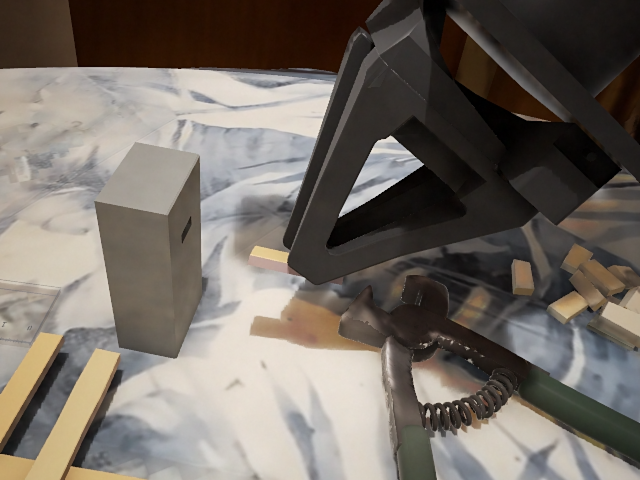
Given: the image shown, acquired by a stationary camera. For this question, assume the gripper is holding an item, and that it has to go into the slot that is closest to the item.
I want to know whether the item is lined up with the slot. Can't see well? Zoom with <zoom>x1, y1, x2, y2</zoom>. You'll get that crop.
<zoom>130, 140, 300, 310</zoom>
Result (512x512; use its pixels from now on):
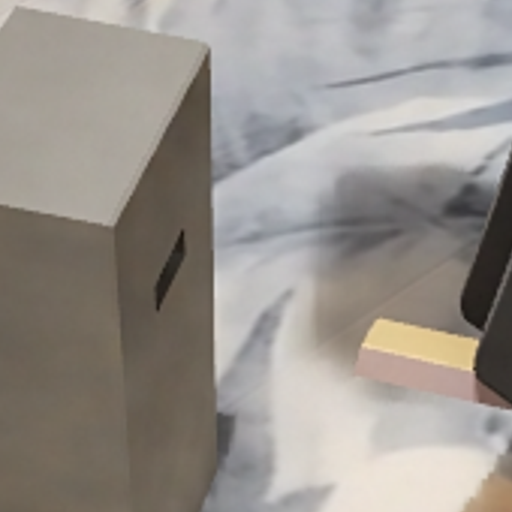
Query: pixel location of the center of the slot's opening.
(170, 269)
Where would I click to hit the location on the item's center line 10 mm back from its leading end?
(443, 362)
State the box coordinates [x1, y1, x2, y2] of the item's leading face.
[353, 314, 367, 375]
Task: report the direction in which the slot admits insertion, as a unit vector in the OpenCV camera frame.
[-0.98, -0.19, 0.03]
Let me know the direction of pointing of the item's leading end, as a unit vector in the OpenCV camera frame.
[-0.97, -0.22, -0.10]
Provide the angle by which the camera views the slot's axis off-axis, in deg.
76°
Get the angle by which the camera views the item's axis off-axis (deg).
90°
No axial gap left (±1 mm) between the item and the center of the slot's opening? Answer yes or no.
No
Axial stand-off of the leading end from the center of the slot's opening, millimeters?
22.9 mm
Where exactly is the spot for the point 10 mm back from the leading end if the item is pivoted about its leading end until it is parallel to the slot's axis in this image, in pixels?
(443, 360)
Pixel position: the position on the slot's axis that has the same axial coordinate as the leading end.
(362, 307)
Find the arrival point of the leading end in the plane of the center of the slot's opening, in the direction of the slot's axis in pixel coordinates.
(173, 307)
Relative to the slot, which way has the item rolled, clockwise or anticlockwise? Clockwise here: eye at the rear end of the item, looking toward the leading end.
Clockwise
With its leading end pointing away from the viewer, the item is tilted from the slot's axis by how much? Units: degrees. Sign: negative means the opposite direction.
-8
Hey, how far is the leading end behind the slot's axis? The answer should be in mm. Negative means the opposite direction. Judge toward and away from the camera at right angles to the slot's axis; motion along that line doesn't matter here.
4.8
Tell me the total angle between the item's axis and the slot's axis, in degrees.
8°
